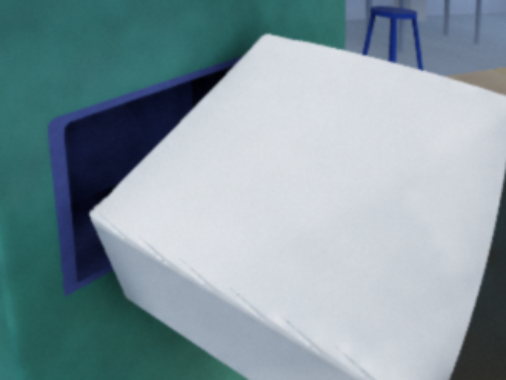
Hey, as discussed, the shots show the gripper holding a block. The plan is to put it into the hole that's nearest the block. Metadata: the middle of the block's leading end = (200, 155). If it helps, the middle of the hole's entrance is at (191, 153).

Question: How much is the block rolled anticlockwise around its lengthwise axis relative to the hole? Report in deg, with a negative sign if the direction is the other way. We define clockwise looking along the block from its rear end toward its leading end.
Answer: 22

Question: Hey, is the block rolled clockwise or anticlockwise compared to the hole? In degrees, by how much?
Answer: anticlockwise, 22°

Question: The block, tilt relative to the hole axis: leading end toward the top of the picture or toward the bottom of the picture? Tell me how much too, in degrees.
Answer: up, 2°

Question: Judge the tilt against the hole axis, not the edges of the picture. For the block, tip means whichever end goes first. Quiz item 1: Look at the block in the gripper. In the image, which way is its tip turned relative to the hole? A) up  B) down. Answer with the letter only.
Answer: A

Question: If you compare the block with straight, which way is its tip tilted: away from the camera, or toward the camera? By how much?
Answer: Toward the camera, 3 degrees

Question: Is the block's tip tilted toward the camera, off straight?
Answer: Yes.
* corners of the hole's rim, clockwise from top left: (62, 124), (271, 53), (267, 172), (77, 283)
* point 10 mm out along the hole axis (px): (243, 170)
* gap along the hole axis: 2.2 mm
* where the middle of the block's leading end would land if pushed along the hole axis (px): (189, 152)
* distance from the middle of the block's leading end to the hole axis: 0.6 mm
